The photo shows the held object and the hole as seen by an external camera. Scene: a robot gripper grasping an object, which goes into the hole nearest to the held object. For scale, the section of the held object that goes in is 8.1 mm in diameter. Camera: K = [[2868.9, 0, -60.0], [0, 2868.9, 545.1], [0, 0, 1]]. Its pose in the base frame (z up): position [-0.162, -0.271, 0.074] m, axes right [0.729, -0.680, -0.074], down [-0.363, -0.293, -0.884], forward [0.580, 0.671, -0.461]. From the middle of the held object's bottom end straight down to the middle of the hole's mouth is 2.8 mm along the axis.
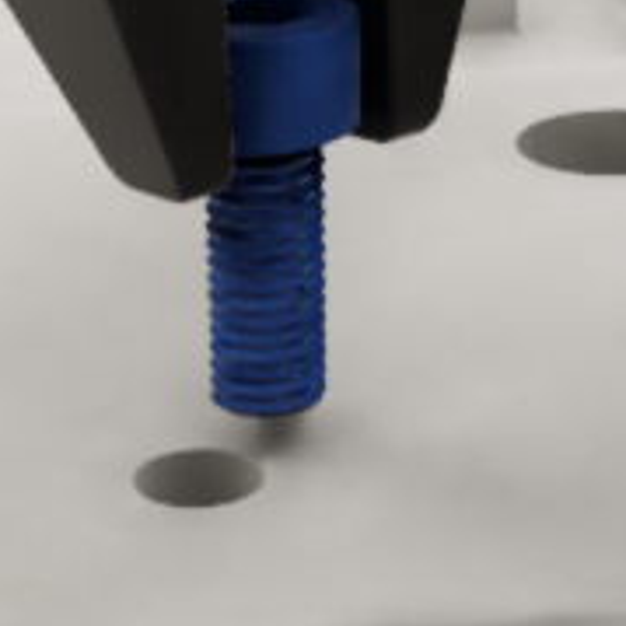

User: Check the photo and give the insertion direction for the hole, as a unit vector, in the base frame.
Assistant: [0.00, 0.00, -1.00]
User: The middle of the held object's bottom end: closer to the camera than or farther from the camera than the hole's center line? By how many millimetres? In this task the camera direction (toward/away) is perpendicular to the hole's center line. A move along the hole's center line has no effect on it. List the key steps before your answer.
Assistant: Bottom at [268, 396], hole at [199, 476]
Gap along the axis ≈ 2.8 mm
Pushed straight in, it lands at [269, 432]
Its miss has a component of 41.6 px farther from the camera
Scale that way ≈ 6.24 px/mm
Offset = 41.6 / 6.24 = 6.7 mm
Final answer: farther, 6.7 mm
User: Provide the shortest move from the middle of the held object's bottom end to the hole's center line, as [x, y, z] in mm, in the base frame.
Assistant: [-8.3, -0.8, 0.0]
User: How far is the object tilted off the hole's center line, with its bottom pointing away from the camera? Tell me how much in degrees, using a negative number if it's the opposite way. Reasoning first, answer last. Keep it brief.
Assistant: If it were straight, the object would be seen about 65° from end-on
It's seen about 65° from end-on
Its tail end leans 65 - 65 = 0°
Final answer: 0
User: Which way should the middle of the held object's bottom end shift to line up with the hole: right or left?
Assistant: left
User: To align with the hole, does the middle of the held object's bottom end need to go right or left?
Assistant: left
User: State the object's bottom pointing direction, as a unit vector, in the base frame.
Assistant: [0.00, 0.00, -1.00]
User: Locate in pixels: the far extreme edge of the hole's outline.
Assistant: [199, 447]
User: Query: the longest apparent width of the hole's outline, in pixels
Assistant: 129 px
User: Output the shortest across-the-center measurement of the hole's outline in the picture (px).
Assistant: 58 px
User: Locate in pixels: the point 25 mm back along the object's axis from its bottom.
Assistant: [260, 56]
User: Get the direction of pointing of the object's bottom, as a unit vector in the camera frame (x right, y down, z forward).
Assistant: [0.07, 0.88, 0.46]
